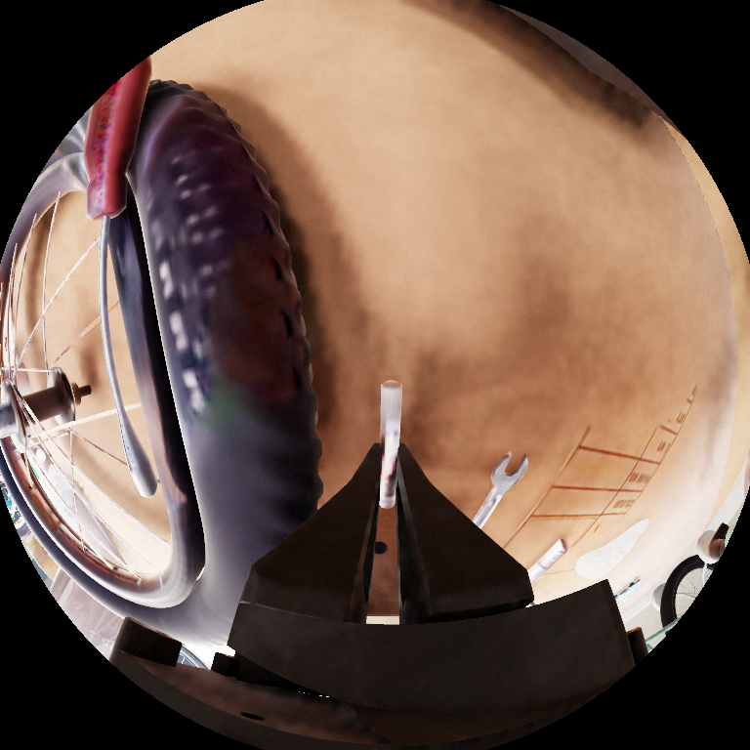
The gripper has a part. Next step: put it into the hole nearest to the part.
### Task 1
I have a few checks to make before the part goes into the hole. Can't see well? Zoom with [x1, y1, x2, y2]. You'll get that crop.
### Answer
[300, 460, 430, 590]
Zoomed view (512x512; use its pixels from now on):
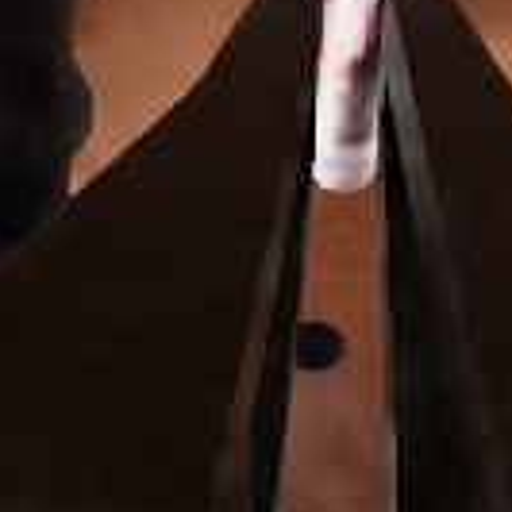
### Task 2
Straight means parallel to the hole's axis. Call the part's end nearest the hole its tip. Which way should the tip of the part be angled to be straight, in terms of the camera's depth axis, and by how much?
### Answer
Toward the camera, 6°
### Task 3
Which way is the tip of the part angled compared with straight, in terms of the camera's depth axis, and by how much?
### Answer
Away from the camera, 6°
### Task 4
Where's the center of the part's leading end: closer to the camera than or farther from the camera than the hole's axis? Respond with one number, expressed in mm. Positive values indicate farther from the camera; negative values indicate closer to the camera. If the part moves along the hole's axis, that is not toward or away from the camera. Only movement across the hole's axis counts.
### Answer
8.8
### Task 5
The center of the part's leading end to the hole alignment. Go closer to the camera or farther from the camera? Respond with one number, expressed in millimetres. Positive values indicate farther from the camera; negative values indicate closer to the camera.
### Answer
-8.8
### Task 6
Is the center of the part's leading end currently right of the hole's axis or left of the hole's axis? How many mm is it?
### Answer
2.2 mm right
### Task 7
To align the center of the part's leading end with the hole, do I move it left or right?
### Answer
Left
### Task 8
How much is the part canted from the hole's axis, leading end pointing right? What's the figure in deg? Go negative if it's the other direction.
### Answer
1
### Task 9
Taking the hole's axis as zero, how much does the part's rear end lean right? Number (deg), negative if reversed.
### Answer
-1
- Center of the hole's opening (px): [312, 345]
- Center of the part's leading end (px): [343, 173]
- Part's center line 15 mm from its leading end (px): [347, 92]
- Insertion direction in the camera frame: [-0.03, 0.95, 0.32]
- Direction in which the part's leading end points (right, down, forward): [0.00, 0.91, 0.42]
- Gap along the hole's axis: 25.4 mm
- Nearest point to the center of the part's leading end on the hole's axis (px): [321, 225]
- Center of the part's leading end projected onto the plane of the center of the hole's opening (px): [333, 296]
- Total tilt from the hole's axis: 6 degrees
